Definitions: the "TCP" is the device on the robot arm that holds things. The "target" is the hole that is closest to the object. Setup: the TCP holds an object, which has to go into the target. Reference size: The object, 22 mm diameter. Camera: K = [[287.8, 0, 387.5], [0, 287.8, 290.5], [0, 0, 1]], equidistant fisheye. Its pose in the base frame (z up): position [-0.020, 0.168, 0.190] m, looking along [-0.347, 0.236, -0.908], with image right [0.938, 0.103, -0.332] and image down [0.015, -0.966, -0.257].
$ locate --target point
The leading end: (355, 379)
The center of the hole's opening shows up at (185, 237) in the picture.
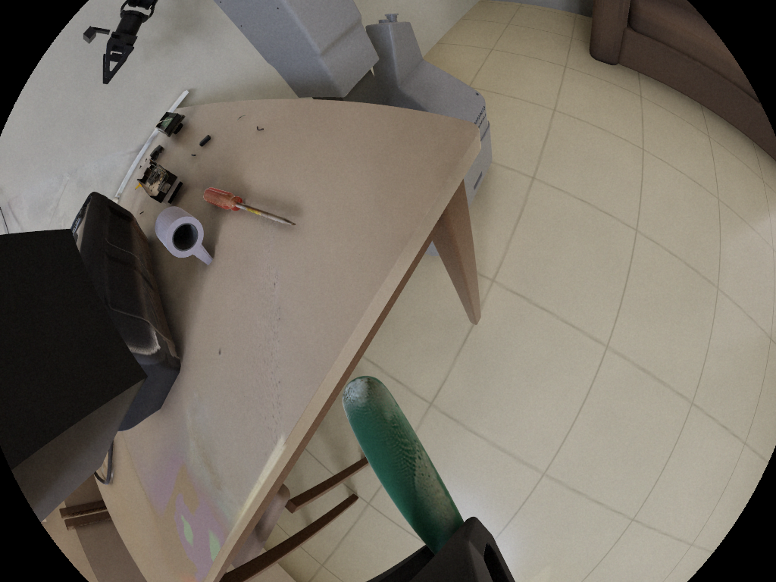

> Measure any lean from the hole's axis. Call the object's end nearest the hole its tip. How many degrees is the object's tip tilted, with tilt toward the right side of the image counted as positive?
26°

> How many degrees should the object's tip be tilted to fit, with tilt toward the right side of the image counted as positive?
-26°

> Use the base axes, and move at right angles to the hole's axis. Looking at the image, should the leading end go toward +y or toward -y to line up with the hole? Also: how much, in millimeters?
+y, 2.1 mm

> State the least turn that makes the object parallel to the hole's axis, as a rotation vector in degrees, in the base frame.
[4, 9, 25]

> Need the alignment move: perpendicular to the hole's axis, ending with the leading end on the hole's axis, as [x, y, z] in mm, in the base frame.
[0.9, 2.1, -8.8]

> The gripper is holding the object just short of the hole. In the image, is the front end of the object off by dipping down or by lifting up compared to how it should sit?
up

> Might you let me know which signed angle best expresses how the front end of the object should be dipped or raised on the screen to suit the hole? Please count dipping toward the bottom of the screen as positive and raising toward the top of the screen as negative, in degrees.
+6°

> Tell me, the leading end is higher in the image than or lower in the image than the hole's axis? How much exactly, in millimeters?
Higher, 5.9 mm

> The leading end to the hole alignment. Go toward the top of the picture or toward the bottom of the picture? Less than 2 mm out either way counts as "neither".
Down

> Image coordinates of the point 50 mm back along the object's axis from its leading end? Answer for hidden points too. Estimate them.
(413, 481)

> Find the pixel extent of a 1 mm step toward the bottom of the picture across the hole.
0.9

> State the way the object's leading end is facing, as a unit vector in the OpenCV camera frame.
[-0.47, -0.69, 0.55]

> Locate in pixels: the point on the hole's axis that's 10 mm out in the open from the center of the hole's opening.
(188, 240)

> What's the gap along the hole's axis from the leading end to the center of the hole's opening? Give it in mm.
220.9 mm

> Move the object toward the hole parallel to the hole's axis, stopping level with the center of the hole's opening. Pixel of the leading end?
(177, 235)
